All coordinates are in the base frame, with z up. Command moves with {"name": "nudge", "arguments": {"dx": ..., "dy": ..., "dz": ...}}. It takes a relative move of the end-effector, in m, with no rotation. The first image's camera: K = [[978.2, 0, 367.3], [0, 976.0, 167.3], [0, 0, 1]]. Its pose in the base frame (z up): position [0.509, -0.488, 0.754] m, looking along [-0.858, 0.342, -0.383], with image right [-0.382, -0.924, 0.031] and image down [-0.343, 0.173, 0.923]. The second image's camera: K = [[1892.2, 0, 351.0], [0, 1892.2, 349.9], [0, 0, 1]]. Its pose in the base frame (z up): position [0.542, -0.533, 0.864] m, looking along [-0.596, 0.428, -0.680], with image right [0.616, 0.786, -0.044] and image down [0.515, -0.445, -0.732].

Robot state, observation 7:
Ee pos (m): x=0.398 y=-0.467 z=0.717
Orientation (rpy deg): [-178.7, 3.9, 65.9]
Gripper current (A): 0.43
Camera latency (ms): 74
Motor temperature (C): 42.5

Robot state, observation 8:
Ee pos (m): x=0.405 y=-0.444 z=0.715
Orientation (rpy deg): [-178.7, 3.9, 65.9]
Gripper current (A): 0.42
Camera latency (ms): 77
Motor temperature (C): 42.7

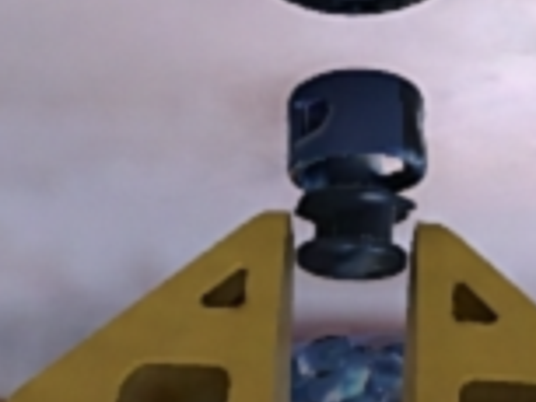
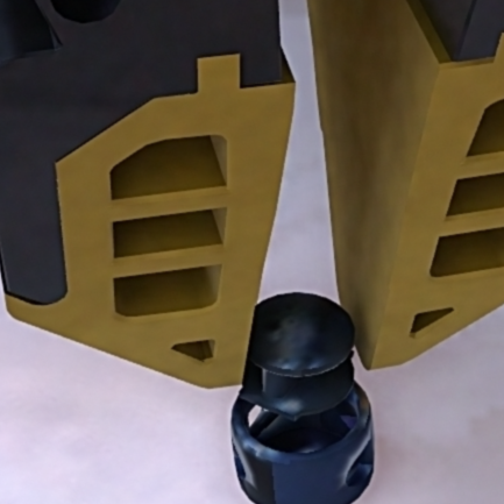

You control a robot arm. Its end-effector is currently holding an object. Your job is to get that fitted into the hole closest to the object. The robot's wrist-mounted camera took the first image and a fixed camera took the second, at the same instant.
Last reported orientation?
[-178.7, 3.9, 65.9]
